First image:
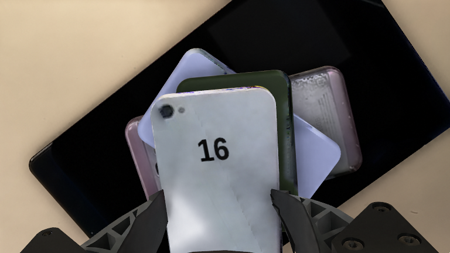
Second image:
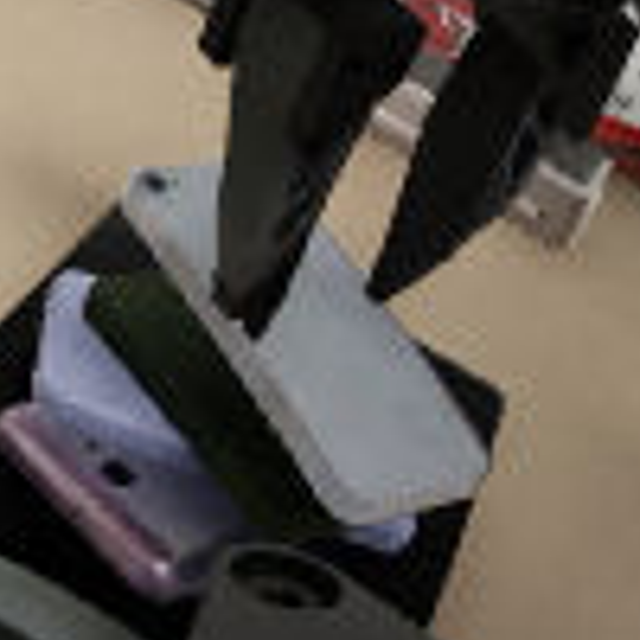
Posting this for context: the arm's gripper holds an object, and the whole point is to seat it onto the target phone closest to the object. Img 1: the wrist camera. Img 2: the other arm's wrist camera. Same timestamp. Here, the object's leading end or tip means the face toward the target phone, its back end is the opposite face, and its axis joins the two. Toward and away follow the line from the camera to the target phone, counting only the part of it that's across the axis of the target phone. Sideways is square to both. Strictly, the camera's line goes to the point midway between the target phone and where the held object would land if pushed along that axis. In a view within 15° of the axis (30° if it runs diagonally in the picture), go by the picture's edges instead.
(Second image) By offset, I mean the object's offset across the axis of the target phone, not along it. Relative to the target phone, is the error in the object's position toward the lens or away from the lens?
Toward the lens
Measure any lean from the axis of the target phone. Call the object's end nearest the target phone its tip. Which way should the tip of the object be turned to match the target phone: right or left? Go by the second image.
Right
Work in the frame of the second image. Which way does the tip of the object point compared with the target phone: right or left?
Left
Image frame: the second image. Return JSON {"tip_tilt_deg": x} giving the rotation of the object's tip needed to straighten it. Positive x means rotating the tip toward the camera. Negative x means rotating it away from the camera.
{"tip_tilt_deg": 4.6}
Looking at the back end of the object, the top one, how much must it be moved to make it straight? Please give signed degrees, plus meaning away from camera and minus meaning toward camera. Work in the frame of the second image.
+4.6°
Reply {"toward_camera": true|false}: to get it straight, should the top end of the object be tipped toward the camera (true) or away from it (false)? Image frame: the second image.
{"toward_camera": false}
